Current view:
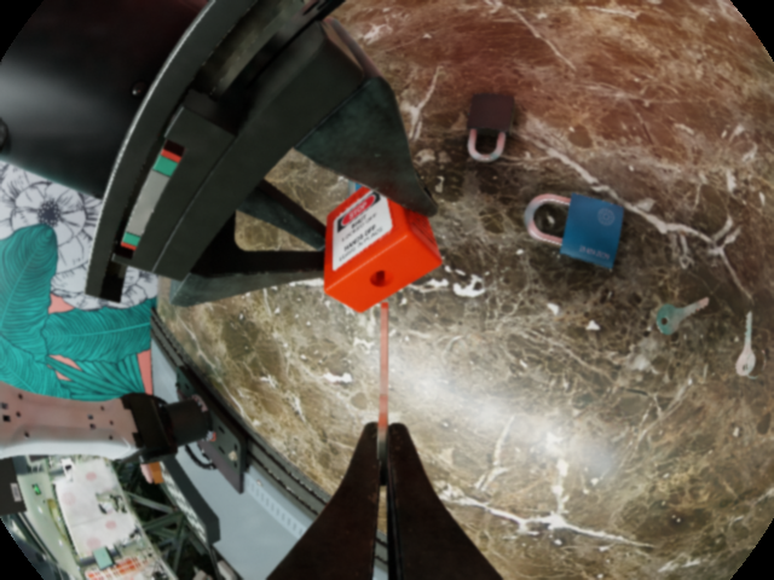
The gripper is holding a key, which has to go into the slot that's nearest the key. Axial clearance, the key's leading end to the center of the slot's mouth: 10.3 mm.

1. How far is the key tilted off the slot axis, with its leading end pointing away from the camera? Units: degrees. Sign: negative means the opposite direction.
-17
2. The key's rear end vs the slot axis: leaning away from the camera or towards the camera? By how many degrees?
17° away
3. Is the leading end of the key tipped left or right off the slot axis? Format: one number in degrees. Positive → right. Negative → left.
8
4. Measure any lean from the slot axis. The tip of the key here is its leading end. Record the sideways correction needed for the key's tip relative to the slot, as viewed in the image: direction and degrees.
Left, 8°
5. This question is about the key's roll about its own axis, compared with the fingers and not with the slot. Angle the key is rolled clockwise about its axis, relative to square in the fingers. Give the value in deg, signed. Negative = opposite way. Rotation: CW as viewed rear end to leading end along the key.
-3
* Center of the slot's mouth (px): [382, 278]
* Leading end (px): [384, 303]
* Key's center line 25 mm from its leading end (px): [384, 381]
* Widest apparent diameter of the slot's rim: 24 px
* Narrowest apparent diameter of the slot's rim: 16 px
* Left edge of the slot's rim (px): [369, 280]
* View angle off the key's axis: 70°
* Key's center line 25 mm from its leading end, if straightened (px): [394, 374]
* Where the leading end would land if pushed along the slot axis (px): [381, 279]
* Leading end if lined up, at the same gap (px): [385, 302]
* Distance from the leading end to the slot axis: 0.4 mm
